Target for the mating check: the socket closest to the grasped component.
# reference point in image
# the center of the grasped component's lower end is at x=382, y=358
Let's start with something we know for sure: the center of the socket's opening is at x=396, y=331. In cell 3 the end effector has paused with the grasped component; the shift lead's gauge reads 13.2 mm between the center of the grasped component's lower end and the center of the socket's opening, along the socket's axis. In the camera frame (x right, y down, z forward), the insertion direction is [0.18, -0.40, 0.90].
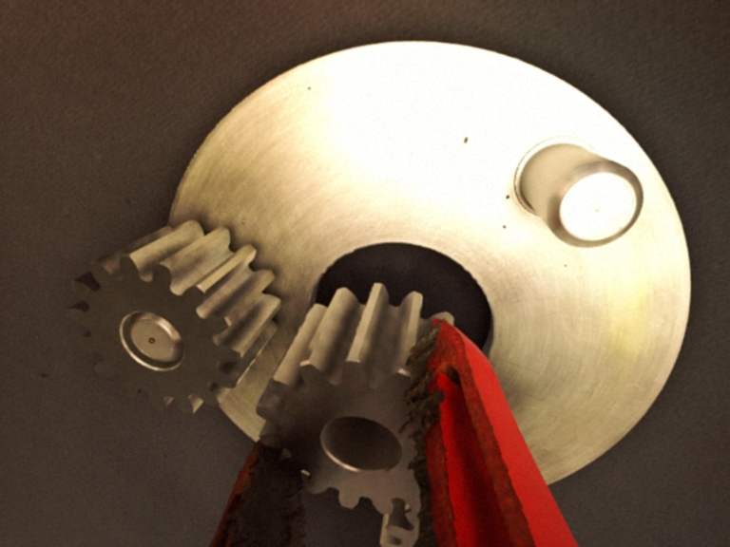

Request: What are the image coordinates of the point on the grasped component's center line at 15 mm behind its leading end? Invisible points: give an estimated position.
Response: x=370, y=405

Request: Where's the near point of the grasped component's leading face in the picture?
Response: x=397, y=284

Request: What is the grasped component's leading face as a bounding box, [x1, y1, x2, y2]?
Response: [299, 282, 471, 420]

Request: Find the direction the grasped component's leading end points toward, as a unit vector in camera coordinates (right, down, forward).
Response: [0.20, -0.48, 0.86]

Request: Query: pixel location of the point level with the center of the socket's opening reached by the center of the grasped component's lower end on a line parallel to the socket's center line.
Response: x=389, y=329

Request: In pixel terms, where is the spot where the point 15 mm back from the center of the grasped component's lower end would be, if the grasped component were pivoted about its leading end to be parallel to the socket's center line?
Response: x=372, y=400

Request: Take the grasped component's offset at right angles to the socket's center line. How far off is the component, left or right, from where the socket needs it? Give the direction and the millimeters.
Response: 2.2 mm left

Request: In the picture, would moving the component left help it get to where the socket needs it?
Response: No

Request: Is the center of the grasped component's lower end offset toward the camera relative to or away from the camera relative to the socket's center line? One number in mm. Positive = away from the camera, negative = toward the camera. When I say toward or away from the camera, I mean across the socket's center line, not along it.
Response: 0.0

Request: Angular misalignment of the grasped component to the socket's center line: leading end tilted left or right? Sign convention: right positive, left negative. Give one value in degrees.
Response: 0

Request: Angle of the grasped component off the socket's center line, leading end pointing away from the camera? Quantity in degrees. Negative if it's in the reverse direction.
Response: -5
